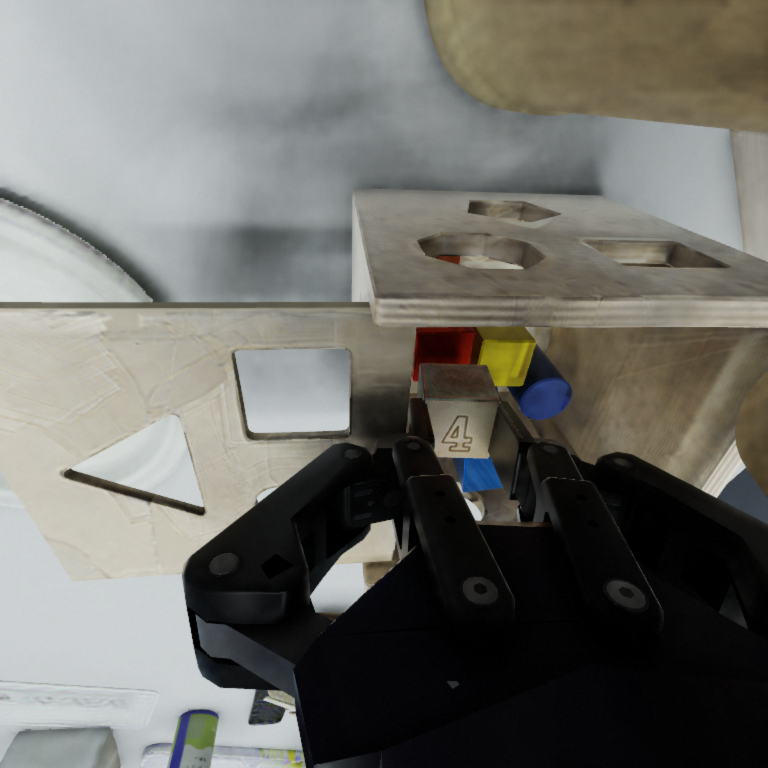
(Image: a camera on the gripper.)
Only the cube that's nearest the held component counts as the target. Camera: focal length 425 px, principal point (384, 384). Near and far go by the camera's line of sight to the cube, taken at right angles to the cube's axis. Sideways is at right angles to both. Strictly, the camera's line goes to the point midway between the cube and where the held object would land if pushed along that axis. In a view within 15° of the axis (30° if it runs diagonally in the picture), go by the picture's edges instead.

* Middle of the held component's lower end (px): (449, 391)
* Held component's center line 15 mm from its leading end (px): (454, 411)
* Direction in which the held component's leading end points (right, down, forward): [0.01, -0.54, 0.84]
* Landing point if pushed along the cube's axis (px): (437, 360)

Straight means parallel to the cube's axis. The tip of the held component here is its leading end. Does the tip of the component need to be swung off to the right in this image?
No.

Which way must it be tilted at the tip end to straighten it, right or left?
left

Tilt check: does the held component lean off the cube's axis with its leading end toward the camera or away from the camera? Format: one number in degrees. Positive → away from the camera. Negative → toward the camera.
5

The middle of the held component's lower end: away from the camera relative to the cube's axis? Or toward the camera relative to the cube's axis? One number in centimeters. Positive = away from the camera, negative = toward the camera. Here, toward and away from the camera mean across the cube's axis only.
0.01

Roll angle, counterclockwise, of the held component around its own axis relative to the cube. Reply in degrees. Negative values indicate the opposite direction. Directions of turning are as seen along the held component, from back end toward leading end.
0

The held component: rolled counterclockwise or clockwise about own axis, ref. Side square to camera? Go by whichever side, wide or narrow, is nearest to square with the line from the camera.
Clockwise
